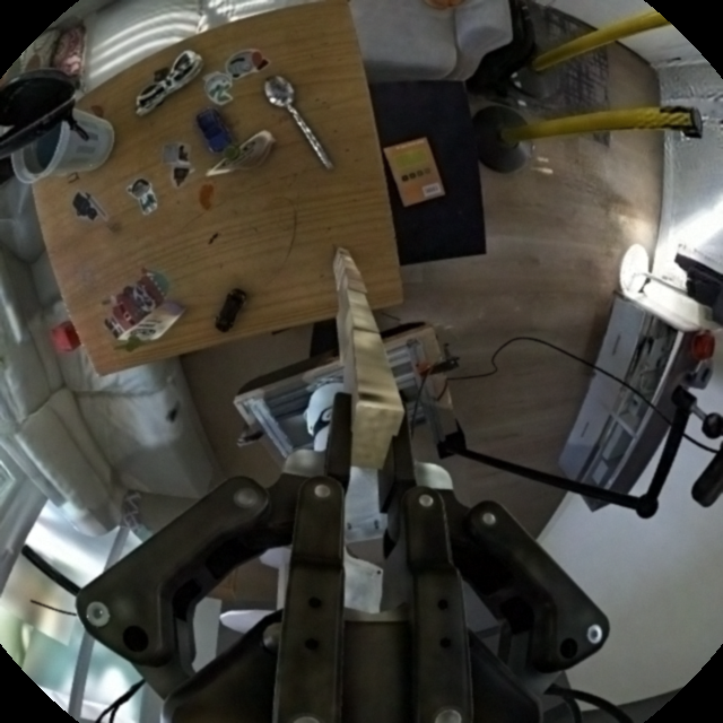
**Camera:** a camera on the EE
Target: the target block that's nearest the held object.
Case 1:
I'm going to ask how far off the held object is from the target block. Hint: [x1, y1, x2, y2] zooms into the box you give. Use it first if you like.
[240, 260, 470, 490]
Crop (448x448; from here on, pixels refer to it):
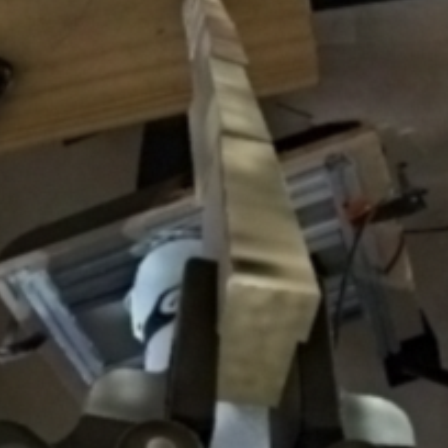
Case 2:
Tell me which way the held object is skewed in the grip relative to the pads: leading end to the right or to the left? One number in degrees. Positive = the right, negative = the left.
-2.1
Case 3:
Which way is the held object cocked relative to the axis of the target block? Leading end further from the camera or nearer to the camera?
Further
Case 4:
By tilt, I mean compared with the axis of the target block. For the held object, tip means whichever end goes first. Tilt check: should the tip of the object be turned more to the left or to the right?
left
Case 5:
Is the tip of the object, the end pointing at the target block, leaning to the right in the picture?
Yes
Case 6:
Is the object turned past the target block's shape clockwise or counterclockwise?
counterclockwise
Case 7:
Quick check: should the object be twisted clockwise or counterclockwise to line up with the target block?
clockwise
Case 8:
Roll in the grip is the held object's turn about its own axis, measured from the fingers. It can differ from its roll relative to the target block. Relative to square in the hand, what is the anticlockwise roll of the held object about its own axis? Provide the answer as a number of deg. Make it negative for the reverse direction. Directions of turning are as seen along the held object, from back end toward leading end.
-1.0
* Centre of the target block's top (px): (234, 174)
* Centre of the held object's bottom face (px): (236, 181)
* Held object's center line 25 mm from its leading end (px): (242, 222)
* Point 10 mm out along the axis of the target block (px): (237, 191)
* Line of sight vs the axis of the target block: 27.2°
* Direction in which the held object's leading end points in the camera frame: [-0.05, -0.40, 0.91]
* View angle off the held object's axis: 22.6°
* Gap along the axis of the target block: 5 mm
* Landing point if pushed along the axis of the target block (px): (234, 174)
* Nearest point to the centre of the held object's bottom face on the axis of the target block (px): (235, 181)
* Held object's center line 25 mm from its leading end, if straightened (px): (246, 230)
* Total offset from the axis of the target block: 0 mm
